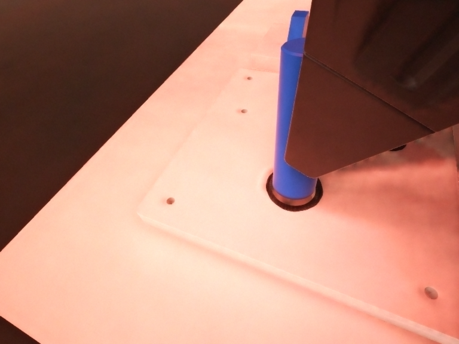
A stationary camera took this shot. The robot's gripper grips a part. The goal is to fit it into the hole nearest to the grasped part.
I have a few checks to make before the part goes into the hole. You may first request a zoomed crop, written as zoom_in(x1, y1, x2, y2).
zoom_in(250, 140, 350, 240)
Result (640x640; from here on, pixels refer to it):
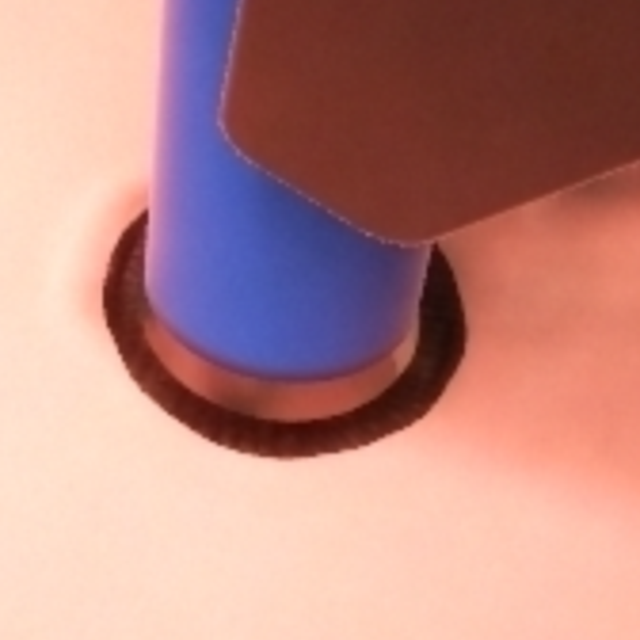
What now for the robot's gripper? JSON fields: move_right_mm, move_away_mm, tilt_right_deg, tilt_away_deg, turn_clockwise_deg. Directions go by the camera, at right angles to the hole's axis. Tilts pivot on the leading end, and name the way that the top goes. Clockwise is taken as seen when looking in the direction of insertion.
{"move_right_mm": 0.0, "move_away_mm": 2.0, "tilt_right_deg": 2, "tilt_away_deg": -10, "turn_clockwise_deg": 0}
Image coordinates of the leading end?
[278, 290]
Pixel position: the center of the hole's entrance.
[277, 301]
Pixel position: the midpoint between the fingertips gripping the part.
[343, 42]
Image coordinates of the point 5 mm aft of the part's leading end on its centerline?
[287, 228]
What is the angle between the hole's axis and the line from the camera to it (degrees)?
35 deg
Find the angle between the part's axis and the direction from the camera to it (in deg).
46 deg
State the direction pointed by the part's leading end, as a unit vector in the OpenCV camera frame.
[0.07, 0.75, 0.66]
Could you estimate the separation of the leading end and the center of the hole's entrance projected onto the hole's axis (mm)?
4 mm
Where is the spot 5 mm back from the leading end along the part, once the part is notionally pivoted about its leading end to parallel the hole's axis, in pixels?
[288, 240]
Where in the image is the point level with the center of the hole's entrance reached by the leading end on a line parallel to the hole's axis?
[271, 326]
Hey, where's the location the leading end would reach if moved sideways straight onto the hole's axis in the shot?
[284, 264]
